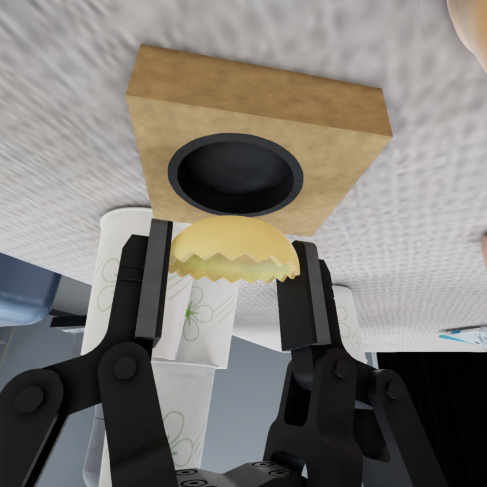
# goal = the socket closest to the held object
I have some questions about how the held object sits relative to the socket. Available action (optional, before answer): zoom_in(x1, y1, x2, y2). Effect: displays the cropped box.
zoom_in(150, 70, 400, 320)
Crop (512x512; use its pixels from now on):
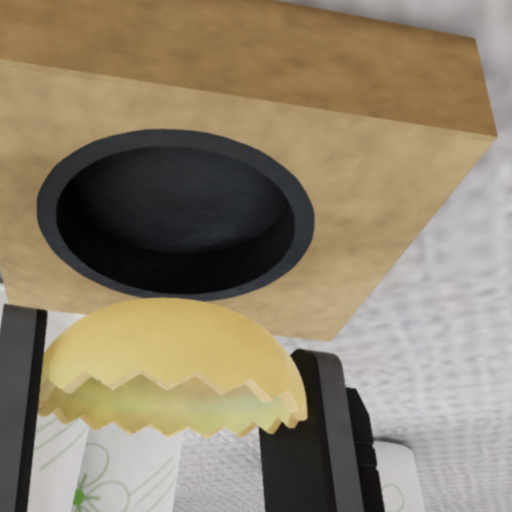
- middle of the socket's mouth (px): (175, 233)
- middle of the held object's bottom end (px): (173, 316)
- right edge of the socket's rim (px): (292, 241)
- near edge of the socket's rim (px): (180, 146)
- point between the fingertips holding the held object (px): (167, 374)
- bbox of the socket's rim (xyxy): [56, 145, 294, 294]
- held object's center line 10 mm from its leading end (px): (170, 370)
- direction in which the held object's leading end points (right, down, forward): [0.04, -0.96, 0.28]
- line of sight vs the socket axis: 53°
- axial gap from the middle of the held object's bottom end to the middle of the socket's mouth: 18.8 mm
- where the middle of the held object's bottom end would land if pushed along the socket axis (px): (179, 231)
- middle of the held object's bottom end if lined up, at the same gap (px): (170, 317)

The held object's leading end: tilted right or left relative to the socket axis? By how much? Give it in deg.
0°

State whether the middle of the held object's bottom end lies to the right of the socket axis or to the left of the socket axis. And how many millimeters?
0.6 mm right

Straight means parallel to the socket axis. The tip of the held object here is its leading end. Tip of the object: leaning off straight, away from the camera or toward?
Toward

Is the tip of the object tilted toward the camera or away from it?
toward

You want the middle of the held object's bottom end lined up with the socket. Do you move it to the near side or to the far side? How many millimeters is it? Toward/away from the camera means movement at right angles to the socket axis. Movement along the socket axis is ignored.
0.5 mm to the far side
